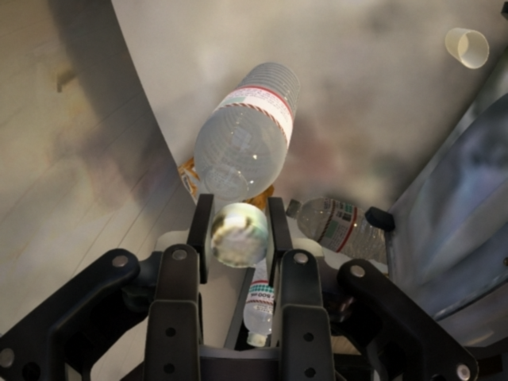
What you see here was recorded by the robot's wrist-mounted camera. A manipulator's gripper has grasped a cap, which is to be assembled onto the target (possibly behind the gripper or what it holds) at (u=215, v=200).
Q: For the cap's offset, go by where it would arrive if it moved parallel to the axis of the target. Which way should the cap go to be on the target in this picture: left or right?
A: left
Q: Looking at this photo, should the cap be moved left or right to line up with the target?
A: It should be moved left.
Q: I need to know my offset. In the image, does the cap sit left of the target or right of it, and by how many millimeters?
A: Right of it, 17 mm
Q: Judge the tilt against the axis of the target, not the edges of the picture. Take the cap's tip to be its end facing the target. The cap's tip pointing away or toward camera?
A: away
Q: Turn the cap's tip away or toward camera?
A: toward
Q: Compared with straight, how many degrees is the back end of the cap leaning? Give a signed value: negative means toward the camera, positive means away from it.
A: -23°
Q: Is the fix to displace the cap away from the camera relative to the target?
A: Yes
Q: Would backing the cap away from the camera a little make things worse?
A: No
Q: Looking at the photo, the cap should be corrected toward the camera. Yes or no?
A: No
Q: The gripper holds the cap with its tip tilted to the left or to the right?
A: The tip is tilted to the left.
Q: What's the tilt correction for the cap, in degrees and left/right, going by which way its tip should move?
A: 7° right
